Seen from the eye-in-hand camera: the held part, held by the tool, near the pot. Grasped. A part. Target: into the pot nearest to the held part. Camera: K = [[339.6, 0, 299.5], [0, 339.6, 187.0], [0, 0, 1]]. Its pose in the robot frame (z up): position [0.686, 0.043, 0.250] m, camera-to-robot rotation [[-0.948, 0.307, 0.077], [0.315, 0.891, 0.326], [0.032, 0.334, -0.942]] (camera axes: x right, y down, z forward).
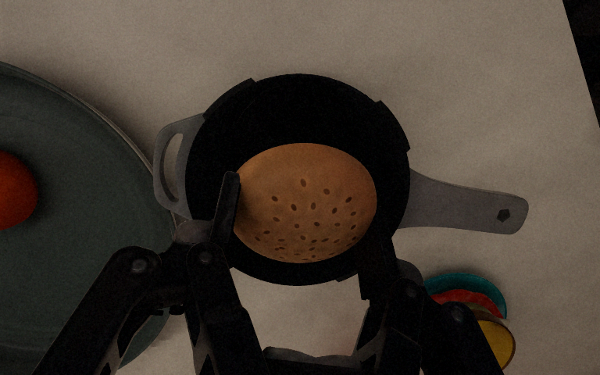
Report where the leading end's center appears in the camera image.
[301, 200]

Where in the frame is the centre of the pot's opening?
[298, 191]

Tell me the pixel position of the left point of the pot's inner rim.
[190, 200]

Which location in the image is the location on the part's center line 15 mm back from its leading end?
[300, 225]

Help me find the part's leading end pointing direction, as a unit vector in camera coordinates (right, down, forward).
[0.01, -0.68, 0.73]

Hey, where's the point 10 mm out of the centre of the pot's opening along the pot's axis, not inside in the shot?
[299, 198]

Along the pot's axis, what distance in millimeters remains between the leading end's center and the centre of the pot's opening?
15.1 mm

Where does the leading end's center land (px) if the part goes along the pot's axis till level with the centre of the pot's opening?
[300, 189]

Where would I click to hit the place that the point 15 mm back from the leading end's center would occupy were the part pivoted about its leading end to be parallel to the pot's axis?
[302, 213]

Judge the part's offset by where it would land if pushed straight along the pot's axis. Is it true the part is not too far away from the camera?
Yes

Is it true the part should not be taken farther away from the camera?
No

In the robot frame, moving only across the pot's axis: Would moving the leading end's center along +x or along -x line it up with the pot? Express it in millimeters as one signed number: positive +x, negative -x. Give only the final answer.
1.0

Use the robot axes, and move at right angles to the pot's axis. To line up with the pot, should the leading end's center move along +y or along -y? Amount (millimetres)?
0.7 mm +y

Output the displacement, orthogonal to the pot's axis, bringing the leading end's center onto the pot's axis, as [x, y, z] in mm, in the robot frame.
[1.0, 0.7, 0.0]

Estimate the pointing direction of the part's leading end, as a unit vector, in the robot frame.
[-0.17, -0.37, -0.92]

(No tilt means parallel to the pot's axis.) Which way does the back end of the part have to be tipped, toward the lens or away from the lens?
Toward the lens

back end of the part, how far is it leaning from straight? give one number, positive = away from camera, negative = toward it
+23°

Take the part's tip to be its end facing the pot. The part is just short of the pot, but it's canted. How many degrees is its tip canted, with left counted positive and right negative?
-4°

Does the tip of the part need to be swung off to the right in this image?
No.

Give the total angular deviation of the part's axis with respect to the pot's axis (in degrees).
24
